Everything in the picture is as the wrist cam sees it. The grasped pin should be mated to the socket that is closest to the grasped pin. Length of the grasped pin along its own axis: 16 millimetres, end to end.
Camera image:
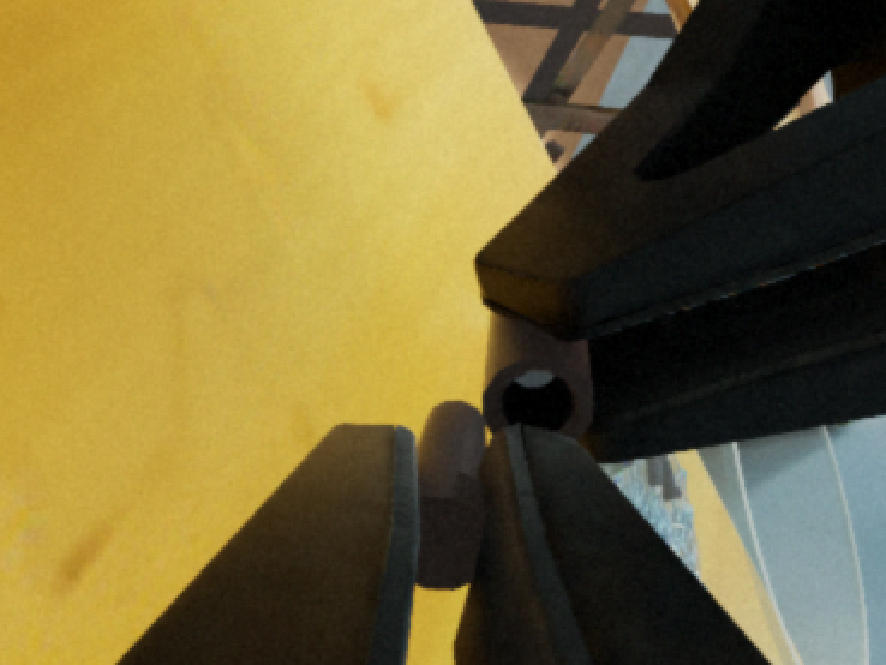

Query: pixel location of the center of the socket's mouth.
(536, 408)
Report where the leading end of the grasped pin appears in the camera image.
(455, 428)
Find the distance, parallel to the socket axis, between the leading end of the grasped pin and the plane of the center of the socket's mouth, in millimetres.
3 mm
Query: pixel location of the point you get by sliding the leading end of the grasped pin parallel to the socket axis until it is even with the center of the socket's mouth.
(458, 406)
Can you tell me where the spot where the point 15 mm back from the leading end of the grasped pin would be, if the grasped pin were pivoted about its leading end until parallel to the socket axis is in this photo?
(437, 548)
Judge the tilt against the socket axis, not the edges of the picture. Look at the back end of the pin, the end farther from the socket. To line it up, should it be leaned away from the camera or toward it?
Away
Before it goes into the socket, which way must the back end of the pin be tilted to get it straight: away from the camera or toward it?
The back end must be tilted 4° away from the camera.
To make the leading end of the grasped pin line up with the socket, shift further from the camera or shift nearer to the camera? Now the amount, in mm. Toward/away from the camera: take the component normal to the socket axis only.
0 mm
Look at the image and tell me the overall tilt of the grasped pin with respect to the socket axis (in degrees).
4°
